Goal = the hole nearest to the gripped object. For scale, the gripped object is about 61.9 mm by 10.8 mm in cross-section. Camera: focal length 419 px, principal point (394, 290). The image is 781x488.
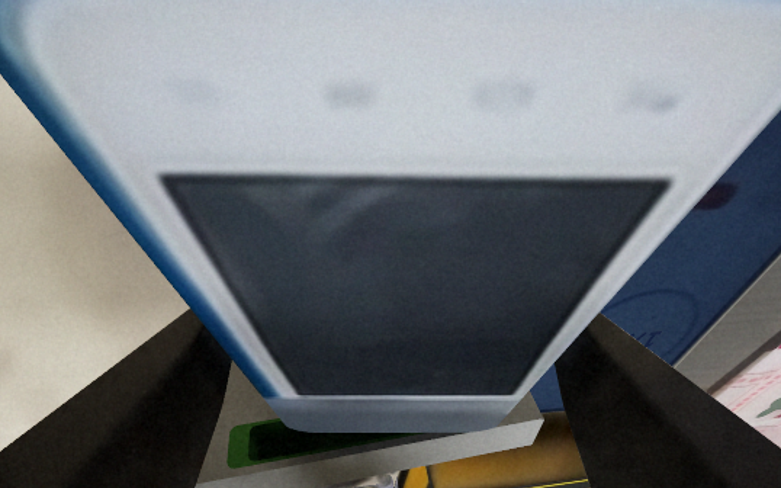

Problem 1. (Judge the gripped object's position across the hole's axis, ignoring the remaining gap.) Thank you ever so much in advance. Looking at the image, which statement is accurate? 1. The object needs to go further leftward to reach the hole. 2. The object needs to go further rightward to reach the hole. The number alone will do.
1
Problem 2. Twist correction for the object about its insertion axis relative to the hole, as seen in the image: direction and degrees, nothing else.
counterclockwise 11.1°
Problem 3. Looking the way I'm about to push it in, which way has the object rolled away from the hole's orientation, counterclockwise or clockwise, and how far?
Clockwise, 11.1°.
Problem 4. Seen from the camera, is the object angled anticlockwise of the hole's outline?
No
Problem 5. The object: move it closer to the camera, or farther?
Farther
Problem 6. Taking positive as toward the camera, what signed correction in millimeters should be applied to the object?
-1 mm
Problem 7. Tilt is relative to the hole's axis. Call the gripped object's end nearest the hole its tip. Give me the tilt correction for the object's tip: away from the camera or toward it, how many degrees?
Toward the camera, 15.0°
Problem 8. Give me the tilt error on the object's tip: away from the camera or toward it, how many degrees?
Away from the camera, 15.0°
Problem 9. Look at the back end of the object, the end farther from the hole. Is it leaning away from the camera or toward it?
Toward it
